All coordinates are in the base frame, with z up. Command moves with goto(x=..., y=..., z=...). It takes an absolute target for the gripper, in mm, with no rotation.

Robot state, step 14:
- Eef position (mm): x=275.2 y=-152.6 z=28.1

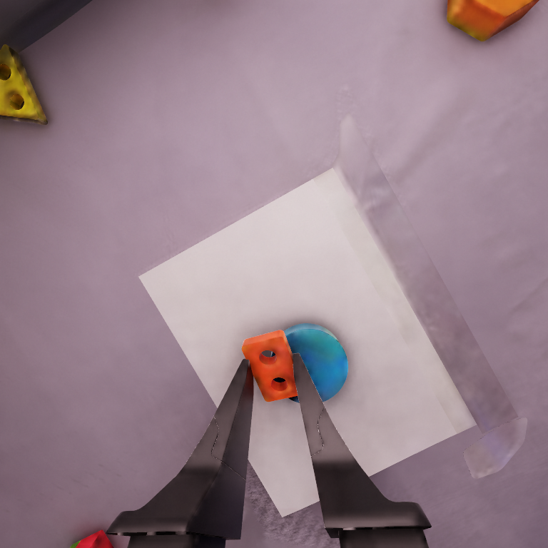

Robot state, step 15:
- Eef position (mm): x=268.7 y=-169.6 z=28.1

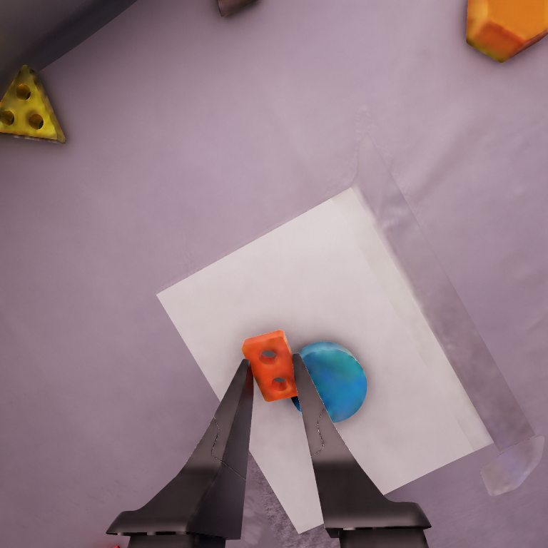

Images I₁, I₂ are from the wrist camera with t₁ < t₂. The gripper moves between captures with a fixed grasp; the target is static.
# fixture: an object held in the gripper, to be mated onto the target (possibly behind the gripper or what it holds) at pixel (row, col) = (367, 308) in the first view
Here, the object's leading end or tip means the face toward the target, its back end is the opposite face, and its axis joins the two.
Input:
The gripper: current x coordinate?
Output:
268.7 mm

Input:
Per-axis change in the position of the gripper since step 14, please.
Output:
x=-6.5 y=-17.0 z=0.0
